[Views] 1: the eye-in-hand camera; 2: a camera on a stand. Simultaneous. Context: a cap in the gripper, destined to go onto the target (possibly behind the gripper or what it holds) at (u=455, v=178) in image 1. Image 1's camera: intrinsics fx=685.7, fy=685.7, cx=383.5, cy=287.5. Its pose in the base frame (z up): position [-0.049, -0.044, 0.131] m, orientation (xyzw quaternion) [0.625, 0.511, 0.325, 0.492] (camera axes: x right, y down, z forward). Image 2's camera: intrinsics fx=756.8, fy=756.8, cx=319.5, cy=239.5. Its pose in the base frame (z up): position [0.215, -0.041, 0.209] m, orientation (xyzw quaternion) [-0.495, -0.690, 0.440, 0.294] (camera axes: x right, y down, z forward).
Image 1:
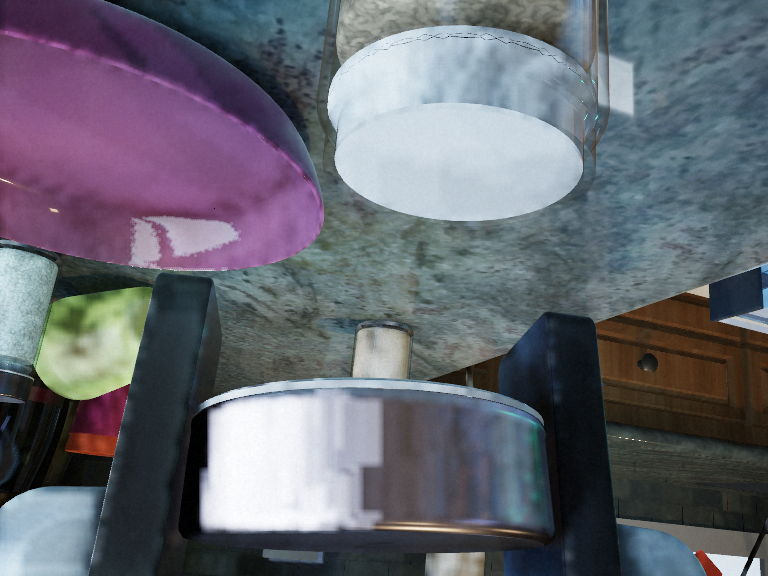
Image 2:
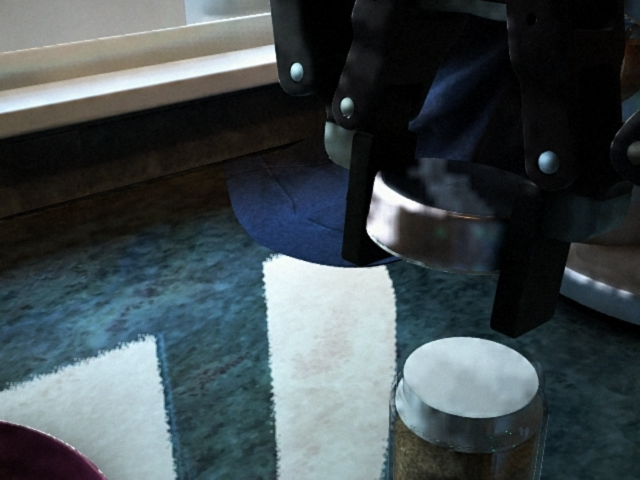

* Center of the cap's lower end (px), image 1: (368, 425)
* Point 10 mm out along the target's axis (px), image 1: (451, 240)
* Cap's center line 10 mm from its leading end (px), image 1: (366, 505)
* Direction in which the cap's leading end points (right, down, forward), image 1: [0.01, -0.92, 0.40]
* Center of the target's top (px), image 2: (470, 370)
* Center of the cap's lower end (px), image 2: (450, 237)
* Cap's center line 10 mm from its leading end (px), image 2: (457, 201)
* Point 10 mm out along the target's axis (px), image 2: (472, 340)
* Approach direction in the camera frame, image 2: [0.03, 0.90, 0.44]
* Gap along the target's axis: 37.7 mm
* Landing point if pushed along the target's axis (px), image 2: (444, 356)
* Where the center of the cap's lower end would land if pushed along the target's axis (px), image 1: (395, 165)
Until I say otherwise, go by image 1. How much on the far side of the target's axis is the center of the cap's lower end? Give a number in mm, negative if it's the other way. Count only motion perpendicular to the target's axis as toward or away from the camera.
-2.6
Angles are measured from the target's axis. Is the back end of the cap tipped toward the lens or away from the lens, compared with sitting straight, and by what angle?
Toward the lens, 6°
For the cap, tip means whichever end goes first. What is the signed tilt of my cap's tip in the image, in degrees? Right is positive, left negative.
-5°
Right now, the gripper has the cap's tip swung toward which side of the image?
Left
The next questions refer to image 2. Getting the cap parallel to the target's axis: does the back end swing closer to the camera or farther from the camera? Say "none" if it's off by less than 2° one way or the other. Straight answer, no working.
Closer
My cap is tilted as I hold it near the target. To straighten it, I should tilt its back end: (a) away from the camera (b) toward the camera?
b
